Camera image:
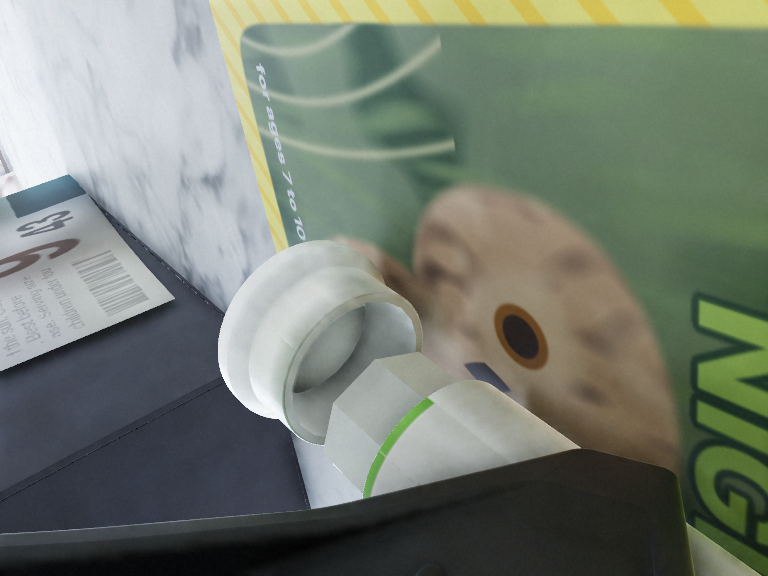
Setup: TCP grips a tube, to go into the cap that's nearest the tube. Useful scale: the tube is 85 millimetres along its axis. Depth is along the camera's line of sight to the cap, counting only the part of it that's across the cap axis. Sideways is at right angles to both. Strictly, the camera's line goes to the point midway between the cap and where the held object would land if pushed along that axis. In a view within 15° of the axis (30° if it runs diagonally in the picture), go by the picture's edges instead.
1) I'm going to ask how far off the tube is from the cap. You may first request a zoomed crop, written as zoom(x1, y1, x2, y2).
zoom(150, 220, 500, 570)
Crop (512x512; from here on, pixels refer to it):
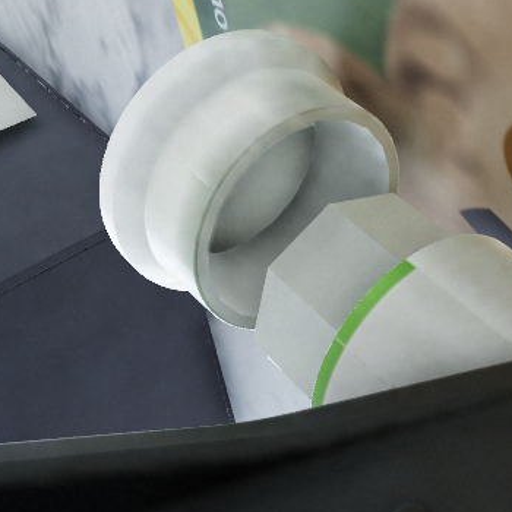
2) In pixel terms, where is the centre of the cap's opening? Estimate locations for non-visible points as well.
[303, 221]
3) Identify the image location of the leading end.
[340, 284]
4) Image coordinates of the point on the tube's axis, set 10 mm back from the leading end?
[397, 333]
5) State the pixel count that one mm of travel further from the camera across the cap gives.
5.8
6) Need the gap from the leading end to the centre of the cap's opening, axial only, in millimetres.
6.0
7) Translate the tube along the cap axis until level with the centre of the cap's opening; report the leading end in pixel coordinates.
[309, 258]
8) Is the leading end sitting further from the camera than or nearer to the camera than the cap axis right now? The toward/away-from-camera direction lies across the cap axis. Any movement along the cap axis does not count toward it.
Further
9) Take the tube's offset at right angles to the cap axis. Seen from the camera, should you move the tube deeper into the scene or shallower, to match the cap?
Shallower
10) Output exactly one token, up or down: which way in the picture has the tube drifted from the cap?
down
